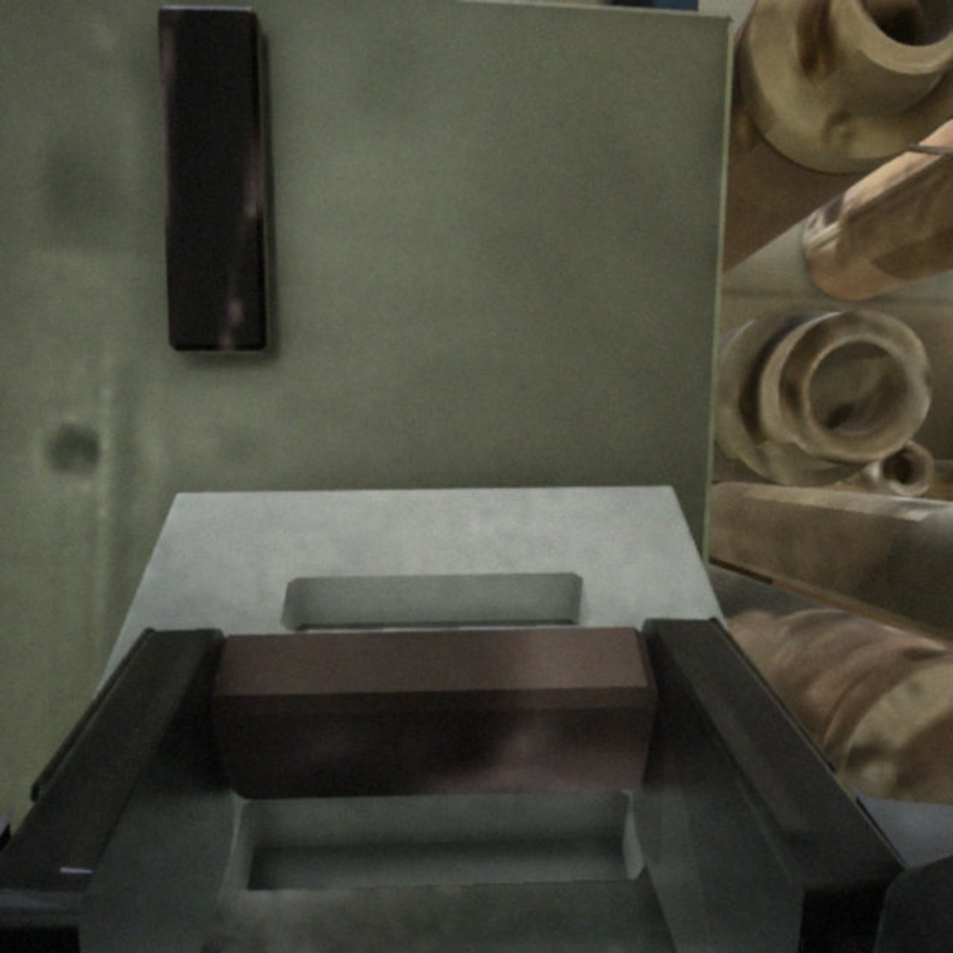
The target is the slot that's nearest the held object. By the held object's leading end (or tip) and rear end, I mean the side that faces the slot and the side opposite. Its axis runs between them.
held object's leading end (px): (440, 760)
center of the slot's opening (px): (438, 836)
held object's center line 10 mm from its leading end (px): (438, 692)
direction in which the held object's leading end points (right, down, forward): [-0.01, 0.79, 0.62]
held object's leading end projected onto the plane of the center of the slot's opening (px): (441, 832)
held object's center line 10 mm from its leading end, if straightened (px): (439, 684)
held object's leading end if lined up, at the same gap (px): (436, 764)
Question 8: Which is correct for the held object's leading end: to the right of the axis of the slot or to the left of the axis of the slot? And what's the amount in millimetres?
0.4 mm right
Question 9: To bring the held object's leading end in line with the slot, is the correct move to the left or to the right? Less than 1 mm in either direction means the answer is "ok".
ok
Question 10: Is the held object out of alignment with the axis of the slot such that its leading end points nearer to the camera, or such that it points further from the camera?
further
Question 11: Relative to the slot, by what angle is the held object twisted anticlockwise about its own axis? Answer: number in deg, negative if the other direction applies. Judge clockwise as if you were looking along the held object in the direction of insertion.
0
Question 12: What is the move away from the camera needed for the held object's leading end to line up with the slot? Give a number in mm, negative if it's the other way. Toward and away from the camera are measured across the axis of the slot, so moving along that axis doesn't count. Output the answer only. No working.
-0.4
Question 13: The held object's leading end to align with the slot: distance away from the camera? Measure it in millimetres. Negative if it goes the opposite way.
-0.4
